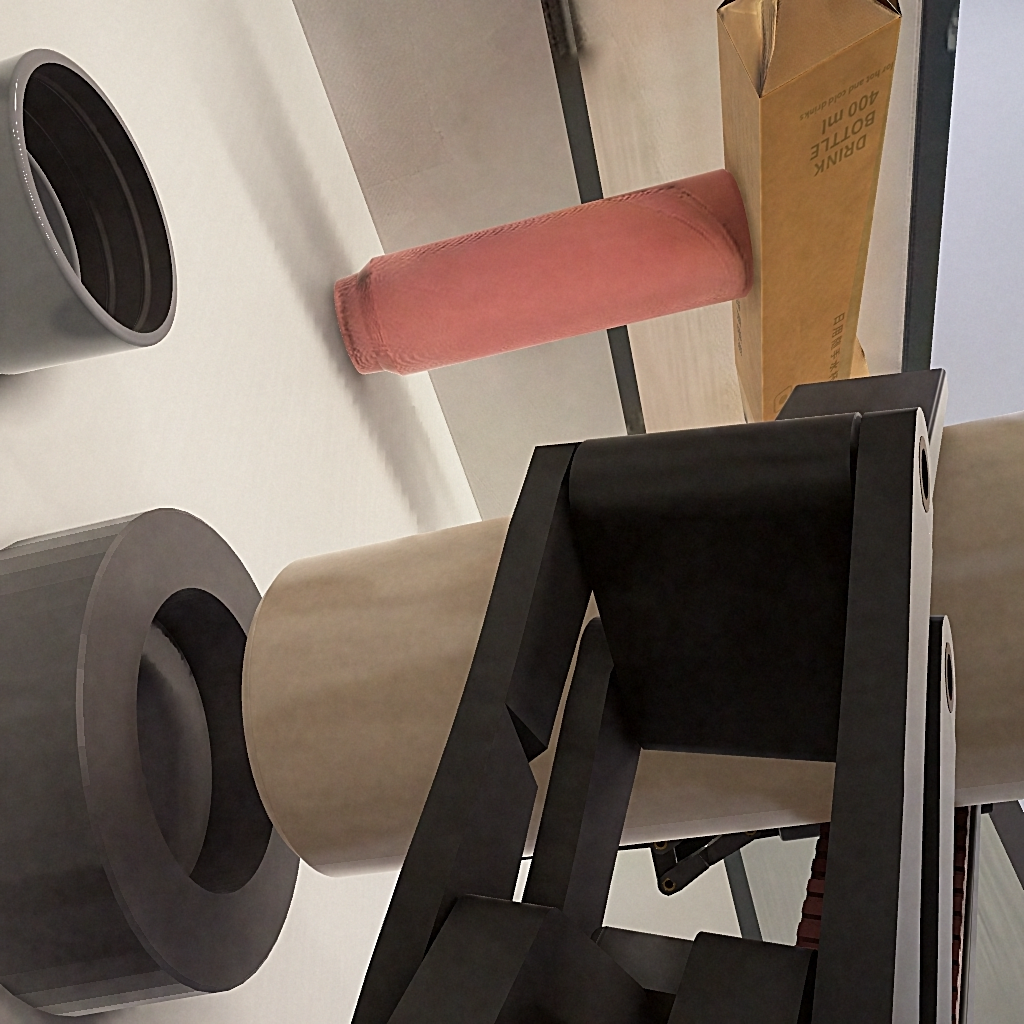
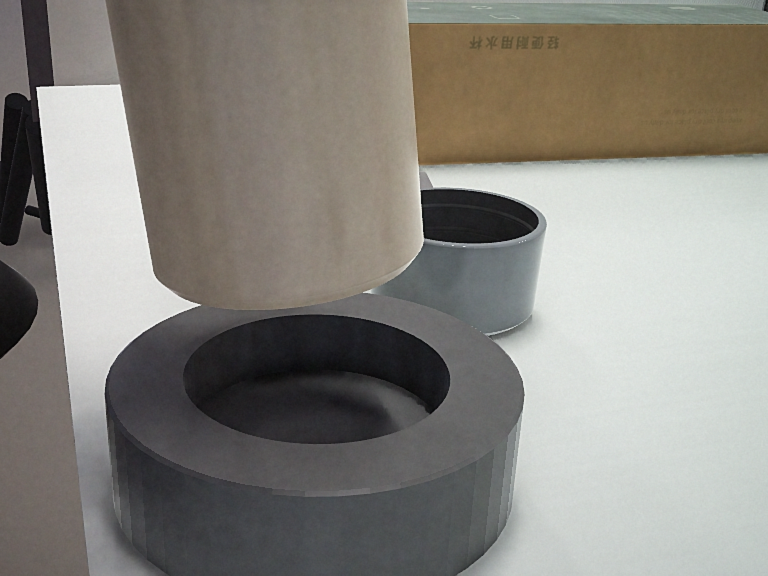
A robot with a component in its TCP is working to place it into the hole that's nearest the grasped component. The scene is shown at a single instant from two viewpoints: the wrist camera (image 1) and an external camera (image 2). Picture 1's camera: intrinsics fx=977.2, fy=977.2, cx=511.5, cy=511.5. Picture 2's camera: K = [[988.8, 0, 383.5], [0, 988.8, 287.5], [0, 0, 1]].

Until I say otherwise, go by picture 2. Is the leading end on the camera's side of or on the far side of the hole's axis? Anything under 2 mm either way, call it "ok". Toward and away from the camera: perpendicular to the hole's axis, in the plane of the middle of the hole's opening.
Far side
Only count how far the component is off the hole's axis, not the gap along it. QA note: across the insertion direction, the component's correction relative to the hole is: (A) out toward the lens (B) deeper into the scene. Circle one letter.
A
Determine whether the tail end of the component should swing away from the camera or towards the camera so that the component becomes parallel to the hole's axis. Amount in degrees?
Towards, 3 deg
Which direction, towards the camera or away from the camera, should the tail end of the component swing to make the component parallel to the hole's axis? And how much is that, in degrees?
Towards, 3 deg
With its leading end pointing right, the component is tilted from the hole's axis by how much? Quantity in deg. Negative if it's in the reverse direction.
7
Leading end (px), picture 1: [318, 713]
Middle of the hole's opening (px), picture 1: [216, 735]
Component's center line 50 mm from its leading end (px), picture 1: [584, 671]
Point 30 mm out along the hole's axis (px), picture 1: [365, 705]
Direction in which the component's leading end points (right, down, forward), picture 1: [-0.95, 0.19, 0.24]
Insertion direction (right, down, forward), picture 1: [-0.97, 0.21, 0.11]
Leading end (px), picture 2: [291, 262]
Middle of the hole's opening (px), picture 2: [317, 371]
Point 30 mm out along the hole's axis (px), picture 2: [320, 243]
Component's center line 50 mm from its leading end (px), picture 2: [261, 21]
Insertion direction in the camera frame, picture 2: [-0.04, 0.91, 0.40]
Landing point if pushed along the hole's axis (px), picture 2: [290, 360]
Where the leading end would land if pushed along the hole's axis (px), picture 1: [198, 737]
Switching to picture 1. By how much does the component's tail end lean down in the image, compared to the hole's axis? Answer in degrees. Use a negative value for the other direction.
2
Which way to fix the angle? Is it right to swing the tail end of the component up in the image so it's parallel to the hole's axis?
Yes
